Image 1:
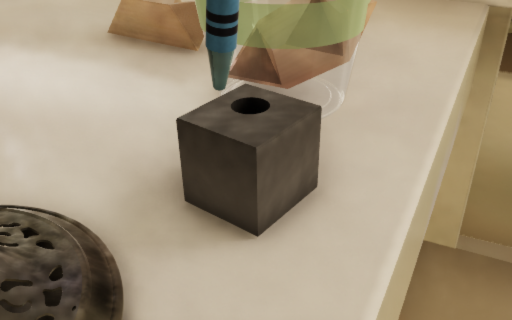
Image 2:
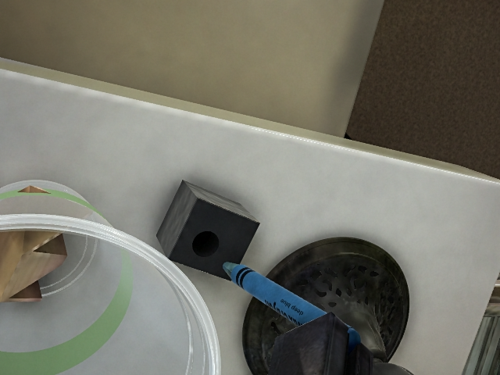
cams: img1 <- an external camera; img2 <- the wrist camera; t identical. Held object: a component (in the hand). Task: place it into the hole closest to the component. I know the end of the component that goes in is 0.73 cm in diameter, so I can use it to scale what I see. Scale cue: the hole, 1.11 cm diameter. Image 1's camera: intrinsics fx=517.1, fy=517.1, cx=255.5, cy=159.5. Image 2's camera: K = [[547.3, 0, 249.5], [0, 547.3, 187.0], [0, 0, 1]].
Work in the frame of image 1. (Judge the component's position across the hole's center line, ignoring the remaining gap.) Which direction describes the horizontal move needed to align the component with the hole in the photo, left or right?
Right

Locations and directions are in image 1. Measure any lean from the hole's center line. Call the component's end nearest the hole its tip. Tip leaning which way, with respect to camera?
Away from the camera.

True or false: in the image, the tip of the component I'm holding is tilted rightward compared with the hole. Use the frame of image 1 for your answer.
False

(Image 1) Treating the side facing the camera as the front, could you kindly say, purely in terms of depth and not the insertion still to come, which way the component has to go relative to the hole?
Toward the back

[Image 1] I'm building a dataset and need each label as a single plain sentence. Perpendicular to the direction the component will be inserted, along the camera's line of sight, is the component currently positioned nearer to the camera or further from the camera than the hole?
It is positioned nearer to the camera.
